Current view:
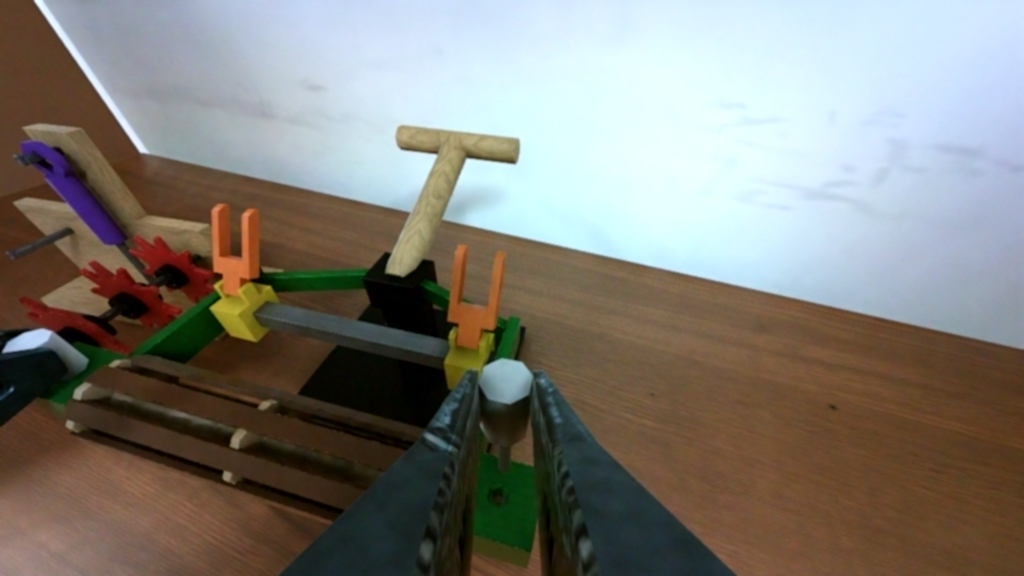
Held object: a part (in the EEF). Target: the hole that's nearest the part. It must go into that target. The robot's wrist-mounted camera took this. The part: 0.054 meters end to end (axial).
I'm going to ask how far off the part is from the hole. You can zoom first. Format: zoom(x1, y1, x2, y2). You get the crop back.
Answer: zoom(440, 420, 570, 550)
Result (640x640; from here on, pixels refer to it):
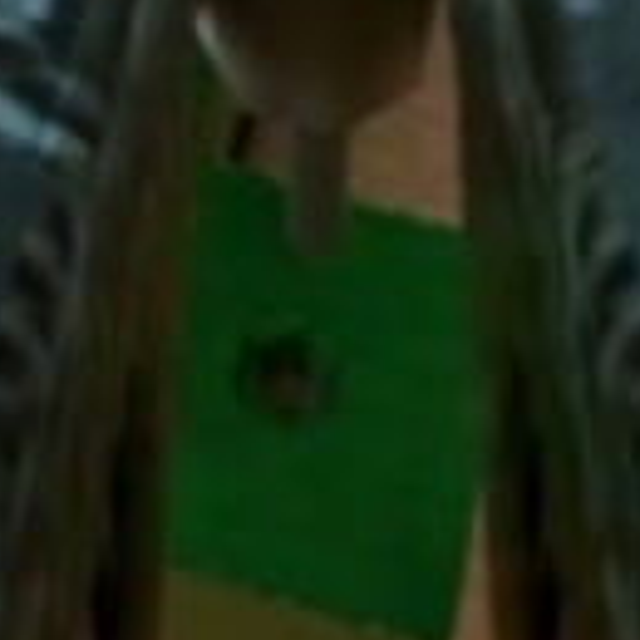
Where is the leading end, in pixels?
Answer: (316, 253)
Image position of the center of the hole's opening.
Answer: (286, 372)
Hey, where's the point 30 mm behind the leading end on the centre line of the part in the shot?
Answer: (320, 37)
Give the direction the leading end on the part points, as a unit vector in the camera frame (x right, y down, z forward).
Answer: [-0.02, 0.79, 0.62]
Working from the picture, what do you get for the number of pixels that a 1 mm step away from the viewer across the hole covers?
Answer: 14.4
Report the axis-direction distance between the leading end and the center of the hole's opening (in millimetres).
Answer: 13 mm
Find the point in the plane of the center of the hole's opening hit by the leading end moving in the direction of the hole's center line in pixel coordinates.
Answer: (314, 319)
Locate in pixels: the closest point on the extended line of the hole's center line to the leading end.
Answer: (286, 309)
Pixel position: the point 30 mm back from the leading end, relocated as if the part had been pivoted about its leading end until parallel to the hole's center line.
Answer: (323, 64)
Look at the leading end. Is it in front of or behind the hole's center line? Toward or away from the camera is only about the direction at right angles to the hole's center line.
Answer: Behind
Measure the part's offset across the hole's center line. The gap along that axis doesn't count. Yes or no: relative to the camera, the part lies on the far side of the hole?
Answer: Yes
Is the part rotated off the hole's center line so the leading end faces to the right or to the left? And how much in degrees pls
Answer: 0°
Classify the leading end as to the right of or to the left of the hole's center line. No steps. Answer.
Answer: Right
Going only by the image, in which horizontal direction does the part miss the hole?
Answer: Rightward
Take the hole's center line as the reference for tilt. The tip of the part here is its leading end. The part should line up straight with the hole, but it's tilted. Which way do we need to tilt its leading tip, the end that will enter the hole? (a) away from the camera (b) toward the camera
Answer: a
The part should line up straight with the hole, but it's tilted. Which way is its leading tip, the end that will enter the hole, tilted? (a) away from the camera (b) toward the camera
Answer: b
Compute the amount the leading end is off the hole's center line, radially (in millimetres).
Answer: 4 mm
